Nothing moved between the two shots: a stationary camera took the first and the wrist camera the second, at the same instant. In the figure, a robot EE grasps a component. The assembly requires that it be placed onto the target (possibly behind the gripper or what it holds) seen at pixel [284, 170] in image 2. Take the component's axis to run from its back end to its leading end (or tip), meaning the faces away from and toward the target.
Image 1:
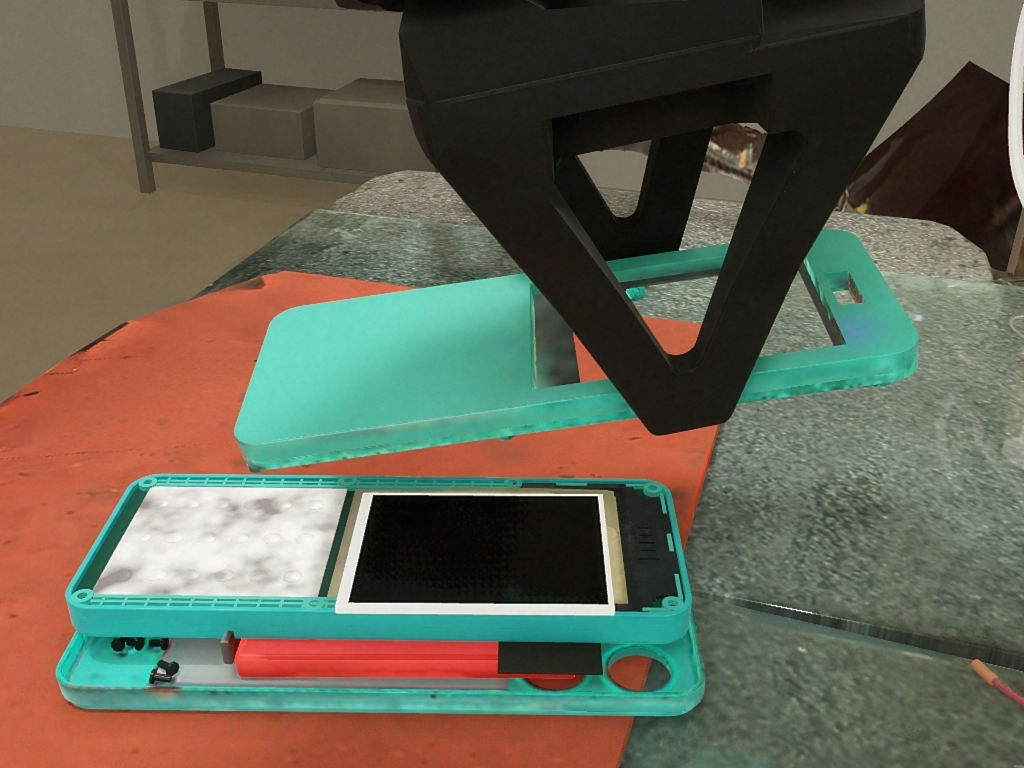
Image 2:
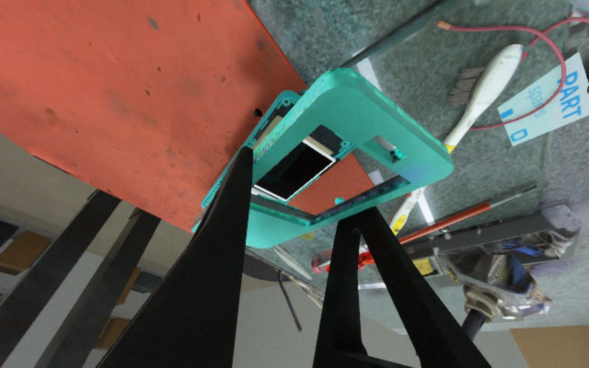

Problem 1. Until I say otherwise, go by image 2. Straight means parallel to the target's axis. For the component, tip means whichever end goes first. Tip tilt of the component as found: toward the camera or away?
As found, the tip is tilted 10.7° toward the camera.
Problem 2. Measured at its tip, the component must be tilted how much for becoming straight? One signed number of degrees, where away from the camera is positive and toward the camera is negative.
+10.7°
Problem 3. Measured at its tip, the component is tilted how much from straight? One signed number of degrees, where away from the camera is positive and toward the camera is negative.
-10.7°
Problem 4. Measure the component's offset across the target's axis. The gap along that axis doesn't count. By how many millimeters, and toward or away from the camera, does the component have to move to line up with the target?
19.3 mm away from the camera.
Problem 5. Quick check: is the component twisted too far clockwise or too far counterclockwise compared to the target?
counterclockwise
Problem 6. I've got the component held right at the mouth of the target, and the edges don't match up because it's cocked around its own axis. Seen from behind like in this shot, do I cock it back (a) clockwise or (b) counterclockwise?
a
